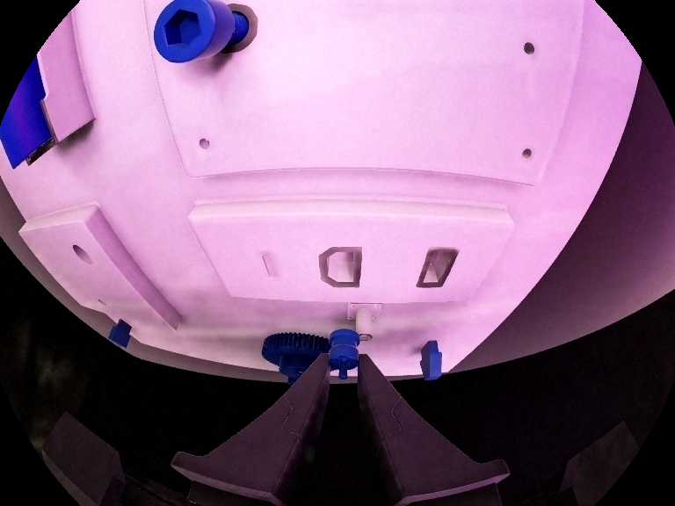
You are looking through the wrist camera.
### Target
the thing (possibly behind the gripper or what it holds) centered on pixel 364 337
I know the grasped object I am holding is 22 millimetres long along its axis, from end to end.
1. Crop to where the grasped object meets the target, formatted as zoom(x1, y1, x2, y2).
zoom(280, 300, 380, 400)
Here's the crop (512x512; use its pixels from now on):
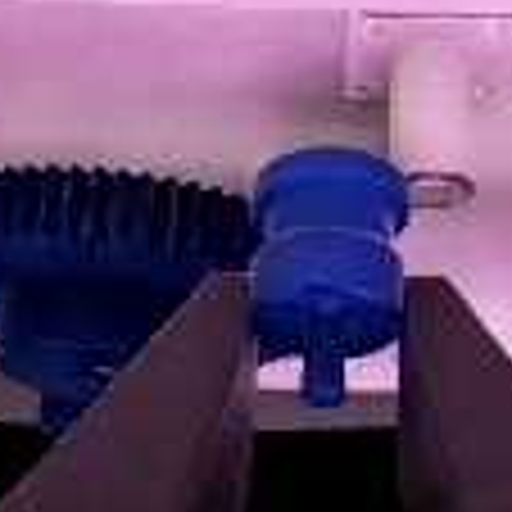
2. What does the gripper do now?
Swing the grasped object's tail end 12° away from the viewer, pivoting on its leading end. Move the grasped object 9.5 mm to the right and 6.0 mm away from the viewer. Then guide it straight on.
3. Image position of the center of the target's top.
[431, 193]
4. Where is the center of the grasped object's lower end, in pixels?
[331, 188]
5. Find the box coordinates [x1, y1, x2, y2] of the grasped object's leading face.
[252, 141, 410, 230]
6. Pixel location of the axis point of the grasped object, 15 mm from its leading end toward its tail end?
[325, 327]
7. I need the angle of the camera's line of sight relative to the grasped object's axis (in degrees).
54
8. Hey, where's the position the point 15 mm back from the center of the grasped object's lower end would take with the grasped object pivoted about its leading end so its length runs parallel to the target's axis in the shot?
[325, 340]
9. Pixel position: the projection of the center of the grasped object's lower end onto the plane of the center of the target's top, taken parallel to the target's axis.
[332, 167]
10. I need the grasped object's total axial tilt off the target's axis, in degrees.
12
